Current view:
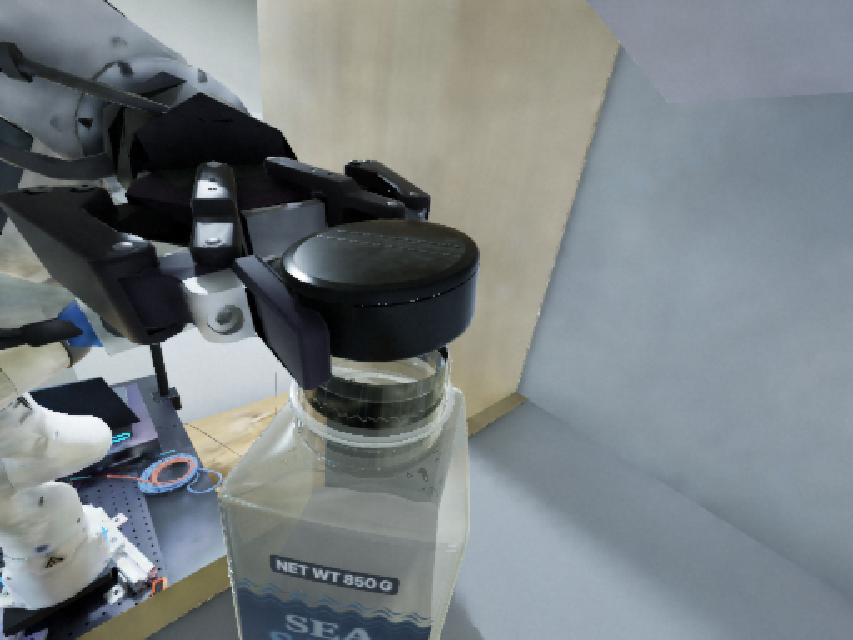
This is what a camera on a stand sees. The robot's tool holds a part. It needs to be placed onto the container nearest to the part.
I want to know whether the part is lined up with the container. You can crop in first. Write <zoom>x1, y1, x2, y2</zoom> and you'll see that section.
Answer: <zoom>200, 110, 520, 430</zoom>
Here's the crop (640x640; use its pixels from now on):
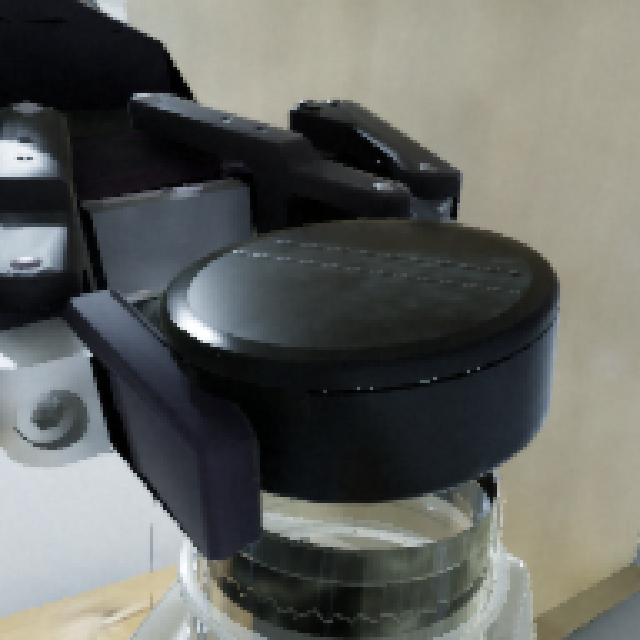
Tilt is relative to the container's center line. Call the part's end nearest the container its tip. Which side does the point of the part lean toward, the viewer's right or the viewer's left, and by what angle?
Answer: The viewer's right, 10°
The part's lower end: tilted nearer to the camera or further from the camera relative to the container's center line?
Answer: further
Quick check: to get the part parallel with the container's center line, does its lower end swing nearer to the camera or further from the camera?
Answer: nearer
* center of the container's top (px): [359, 467]
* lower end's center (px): [375, 391]
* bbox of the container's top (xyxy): [200, 409, 505, 555]
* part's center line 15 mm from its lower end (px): [367, 301]
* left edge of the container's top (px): [204, 454]
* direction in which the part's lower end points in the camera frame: [0.01, 0.83, 0.56]
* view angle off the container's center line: 62 deg
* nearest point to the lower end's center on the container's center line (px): [366, 390]
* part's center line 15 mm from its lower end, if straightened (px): [385, 296]
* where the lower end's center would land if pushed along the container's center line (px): [367, 467]
